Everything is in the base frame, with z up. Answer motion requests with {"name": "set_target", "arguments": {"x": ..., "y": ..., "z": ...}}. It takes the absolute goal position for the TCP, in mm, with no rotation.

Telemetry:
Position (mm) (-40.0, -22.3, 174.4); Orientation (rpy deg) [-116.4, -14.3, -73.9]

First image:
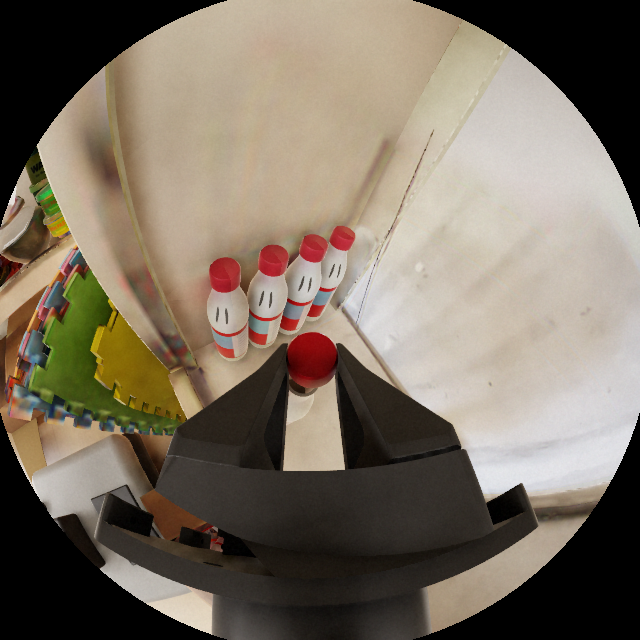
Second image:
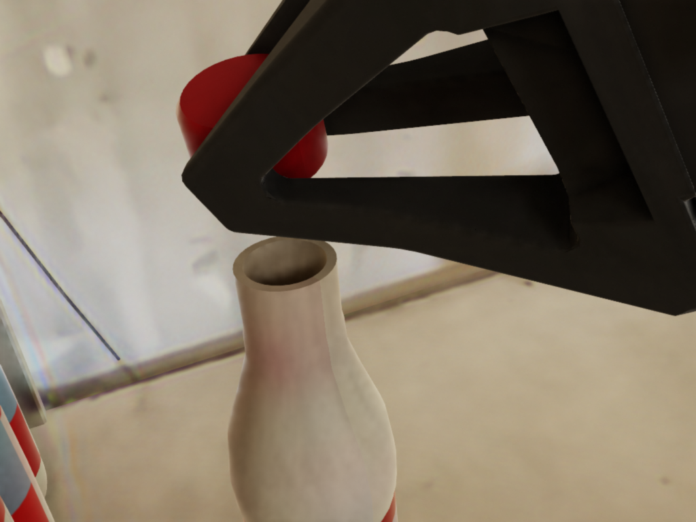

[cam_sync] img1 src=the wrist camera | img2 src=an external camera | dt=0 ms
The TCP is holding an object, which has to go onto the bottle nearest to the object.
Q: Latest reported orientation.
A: [-116.4, -14.3, -73.9]
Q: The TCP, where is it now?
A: (-40.0, -22.3, 174.4)
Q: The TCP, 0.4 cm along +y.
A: {"name": "set_target", "arguments": {"x": -40.0, "y": -18.3, "z": 174.4}}
